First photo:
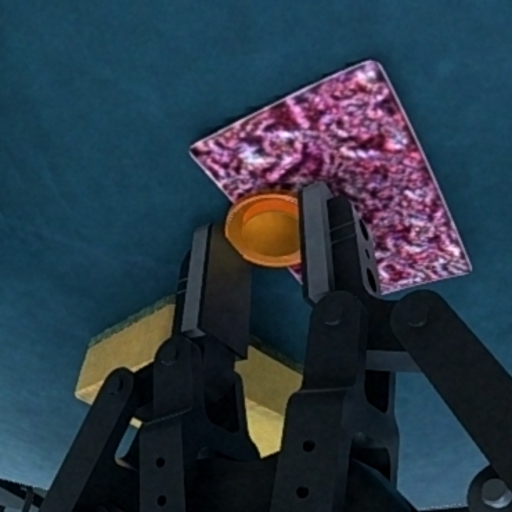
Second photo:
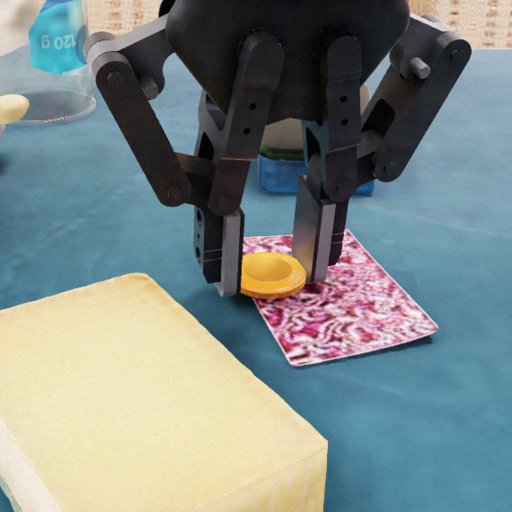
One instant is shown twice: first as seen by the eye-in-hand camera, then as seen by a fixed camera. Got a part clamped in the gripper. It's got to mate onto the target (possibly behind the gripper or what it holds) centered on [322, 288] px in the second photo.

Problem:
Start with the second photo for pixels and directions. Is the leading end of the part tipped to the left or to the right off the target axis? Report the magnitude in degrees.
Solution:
Left, 1°
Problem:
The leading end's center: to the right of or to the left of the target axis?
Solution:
Left
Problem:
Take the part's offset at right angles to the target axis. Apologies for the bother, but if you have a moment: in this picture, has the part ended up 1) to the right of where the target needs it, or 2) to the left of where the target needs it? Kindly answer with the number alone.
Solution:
2
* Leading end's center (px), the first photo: (275, 223)
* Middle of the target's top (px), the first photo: (346, 211)
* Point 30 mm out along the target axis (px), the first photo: (350, 290)
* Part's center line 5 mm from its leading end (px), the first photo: (274, 235)
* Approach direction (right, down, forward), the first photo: [0.09, -0.58, 0.81]
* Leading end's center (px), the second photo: (267, 280)
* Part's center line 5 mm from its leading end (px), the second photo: (267, 269)
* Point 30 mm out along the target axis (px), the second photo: (326, 219)
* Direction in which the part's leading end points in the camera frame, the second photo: [-0.04, 0.91, 0.41]
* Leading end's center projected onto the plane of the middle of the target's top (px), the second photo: (267, 287)
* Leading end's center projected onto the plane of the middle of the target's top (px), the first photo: (276, 216)
